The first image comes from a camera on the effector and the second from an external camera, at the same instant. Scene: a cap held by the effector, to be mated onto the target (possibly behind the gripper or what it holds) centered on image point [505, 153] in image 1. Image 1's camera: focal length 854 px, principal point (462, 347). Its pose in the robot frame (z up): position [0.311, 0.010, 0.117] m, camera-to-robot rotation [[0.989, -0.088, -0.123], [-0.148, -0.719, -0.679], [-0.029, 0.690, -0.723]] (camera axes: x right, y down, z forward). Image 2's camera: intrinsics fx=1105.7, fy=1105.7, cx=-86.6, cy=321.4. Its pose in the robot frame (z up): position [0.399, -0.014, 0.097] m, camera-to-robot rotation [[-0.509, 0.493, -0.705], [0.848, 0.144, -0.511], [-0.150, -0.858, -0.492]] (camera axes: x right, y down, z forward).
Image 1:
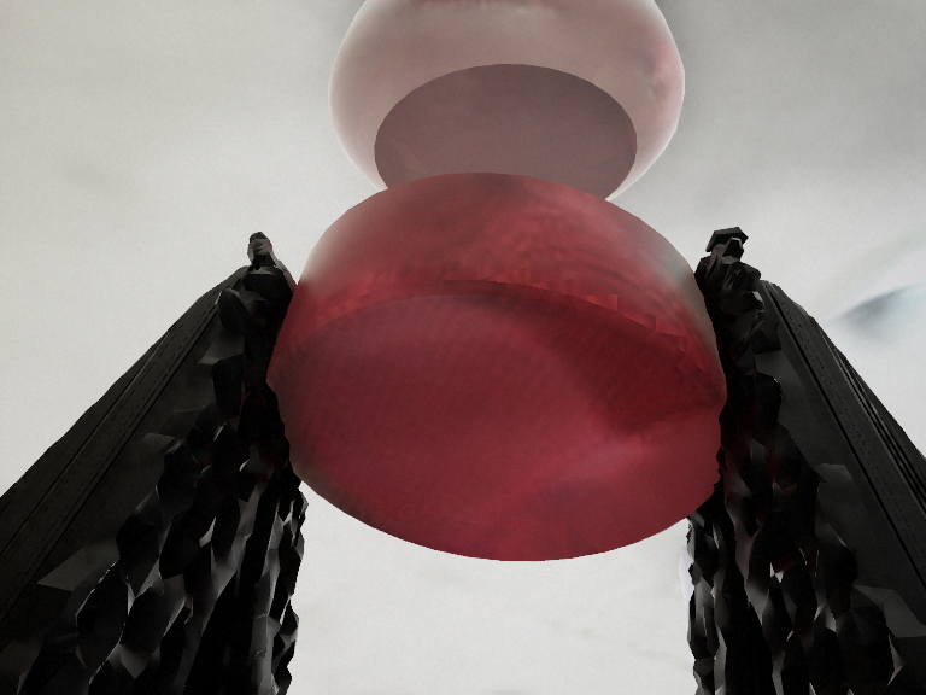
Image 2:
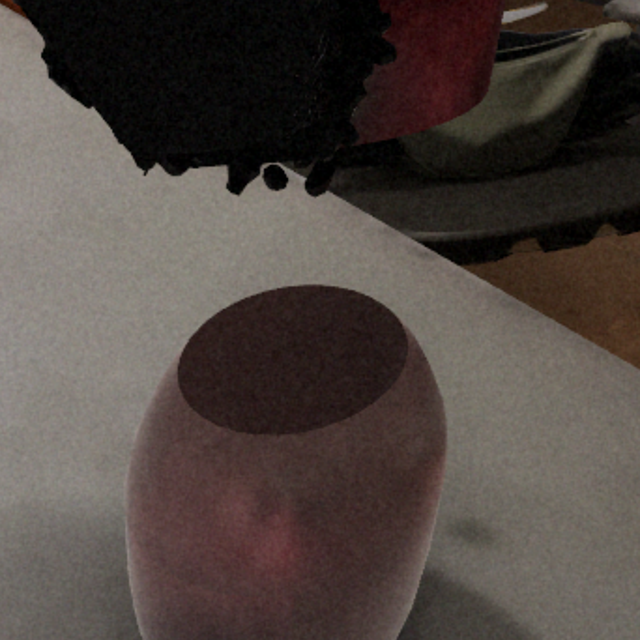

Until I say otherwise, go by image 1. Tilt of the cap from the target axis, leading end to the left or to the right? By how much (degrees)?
4.0° right
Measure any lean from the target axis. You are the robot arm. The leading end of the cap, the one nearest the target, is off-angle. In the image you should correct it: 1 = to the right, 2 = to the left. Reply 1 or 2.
2
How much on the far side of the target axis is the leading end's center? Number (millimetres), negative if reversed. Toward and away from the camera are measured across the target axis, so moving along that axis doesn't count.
+0.5
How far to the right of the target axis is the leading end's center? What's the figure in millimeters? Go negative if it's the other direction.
-0.5
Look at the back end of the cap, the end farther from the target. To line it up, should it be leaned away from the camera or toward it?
Away
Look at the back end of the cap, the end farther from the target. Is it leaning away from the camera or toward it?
Toward it
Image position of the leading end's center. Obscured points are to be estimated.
(501, 326)
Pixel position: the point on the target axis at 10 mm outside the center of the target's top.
(505, 207)
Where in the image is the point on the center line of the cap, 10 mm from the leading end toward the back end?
(492, 411)
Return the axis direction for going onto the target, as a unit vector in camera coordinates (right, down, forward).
[0.03, -0.69, 0.72]
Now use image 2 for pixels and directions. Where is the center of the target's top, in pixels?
(290, 354)
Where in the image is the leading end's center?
(291, 87)
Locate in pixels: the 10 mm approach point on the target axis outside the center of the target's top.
(292, 263)
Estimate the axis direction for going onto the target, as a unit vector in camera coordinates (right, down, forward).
[0.15, 0.86, 0.49]
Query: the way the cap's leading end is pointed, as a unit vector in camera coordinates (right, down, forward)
[0.08, 0.88, 0.46]
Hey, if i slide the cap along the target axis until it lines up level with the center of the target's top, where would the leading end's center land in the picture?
(286, 350)
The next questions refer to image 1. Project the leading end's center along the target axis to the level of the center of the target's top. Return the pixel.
(500, 158)
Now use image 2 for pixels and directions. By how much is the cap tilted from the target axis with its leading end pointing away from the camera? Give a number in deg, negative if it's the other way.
-3.1
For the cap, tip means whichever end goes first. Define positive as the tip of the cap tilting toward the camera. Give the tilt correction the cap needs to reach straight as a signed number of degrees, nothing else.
-3.1
